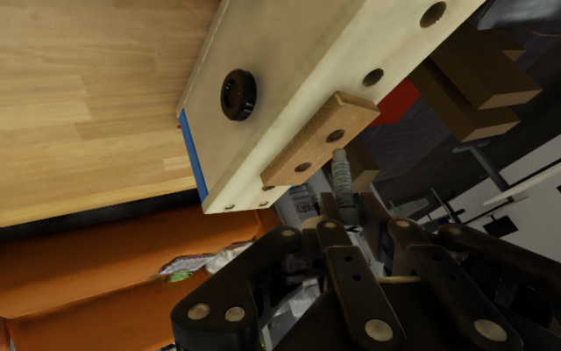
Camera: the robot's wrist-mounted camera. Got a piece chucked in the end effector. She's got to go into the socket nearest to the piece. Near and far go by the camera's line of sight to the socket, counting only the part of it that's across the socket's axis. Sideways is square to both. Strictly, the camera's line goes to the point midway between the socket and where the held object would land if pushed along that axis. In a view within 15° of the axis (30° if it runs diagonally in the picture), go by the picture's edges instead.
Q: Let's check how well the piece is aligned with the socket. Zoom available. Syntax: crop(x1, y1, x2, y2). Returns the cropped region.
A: crop(310, 110, 410, 210)
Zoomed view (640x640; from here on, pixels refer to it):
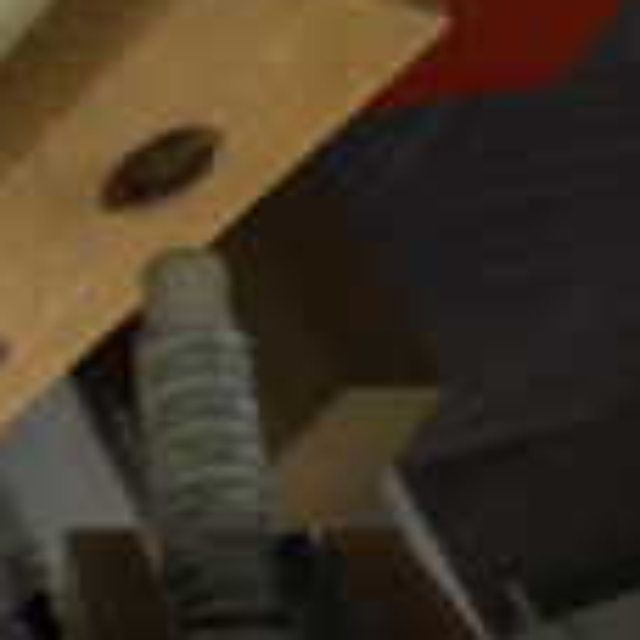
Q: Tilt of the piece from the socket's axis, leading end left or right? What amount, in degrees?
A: Right, 18°
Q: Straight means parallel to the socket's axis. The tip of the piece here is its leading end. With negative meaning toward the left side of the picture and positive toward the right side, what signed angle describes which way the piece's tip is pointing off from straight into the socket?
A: +18°
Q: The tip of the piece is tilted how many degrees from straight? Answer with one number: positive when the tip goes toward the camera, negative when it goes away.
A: -10°
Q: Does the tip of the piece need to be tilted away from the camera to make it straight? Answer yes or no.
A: no
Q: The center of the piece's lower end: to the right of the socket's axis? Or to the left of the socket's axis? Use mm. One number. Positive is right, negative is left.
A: -3.0
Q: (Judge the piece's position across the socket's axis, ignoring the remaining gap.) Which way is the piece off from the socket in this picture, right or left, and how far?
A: Left, 3.0 mm
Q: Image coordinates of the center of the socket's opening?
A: (161, 170)
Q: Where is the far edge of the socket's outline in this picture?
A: (174, 195)
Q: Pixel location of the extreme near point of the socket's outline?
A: (147, 144)
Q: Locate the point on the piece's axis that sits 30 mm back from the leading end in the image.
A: (213, 538)
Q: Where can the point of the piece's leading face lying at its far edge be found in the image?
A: (190, 288)
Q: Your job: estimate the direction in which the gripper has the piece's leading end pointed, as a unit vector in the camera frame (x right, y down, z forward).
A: [0.00, -0.88, 0.47]
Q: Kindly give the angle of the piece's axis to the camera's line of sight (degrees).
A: 58°
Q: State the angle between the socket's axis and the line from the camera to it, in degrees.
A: 63°
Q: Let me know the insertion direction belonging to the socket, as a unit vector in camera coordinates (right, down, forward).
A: [-0.36, -0.83, 0.42]
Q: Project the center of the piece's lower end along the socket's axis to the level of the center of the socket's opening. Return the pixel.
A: (134, 183)
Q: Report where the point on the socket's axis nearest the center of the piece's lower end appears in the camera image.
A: (209, 254)
